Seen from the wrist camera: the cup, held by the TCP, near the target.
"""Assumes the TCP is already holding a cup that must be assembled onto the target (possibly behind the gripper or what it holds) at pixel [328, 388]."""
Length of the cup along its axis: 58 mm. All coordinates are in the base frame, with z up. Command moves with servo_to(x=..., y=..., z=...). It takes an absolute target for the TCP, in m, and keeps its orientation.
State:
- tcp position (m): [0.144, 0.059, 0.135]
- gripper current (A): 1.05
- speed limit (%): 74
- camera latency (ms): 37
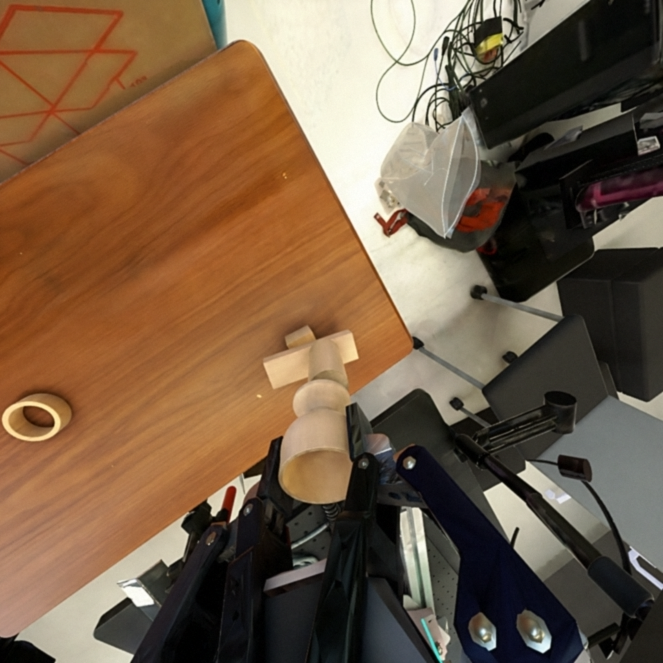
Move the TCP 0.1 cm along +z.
servo_to(x=0.144, y=0.059, z=0.136)

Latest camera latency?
37 ms

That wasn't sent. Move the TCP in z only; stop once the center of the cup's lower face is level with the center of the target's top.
servo_to(x=0.144, y=0.059, z=0.129)
